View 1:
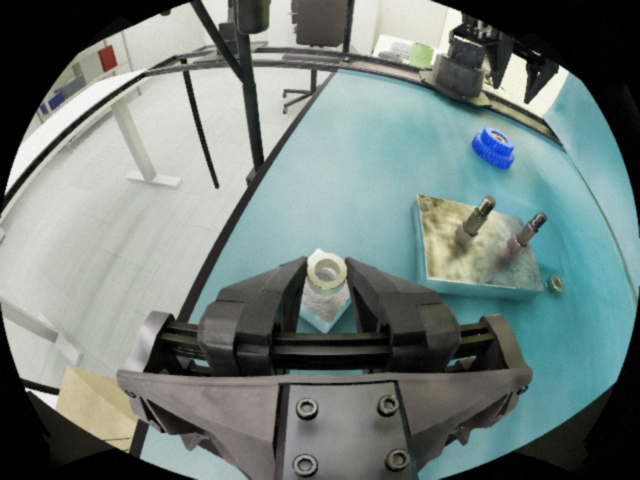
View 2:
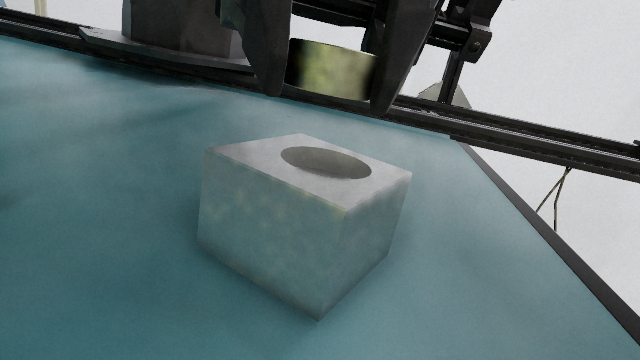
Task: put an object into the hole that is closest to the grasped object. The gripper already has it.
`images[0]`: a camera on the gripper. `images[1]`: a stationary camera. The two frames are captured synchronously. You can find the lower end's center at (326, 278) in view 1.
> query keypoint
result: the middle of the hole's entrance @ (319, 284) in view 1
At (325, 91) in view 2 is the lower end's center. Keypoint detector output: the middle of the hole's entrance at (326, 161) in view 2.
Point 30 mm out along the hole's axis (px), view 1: (321, 264)
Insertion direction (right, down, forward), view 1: [-0.05, 0.57, 0.82]
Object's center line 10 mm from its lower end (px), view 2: (333, 55)
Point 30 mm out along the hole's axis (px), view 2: (348, 55)
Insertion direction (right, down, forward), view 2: [-0.19, 0.92, 0.34]
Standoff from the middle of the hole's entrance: 19.3 mm
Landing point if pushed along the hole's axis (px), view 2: (313, 155)
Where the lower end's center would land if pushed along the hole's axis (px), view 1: (324, 289)
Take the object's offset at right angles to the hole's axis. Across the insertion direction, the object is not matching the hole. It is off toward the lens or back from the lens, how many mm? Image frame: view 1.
Toward the lens, 3.6 mm.
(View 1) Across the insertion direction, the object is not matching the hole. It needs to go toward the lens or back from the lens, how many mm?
Back from the lens, 3.6 mm.
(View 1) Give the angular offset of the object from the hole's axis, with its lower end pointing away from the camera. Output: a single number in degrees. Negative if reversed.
2
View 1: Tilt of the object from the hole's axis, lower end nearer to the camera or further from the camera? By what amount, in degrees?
2° further
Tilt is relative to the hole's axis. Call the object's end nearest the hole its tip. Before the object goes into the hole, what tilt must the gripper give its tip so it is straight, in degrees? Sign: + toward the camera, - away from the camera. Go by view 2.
-2°
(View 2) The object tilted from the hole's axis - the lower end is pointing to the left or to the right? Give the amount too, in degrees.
0°
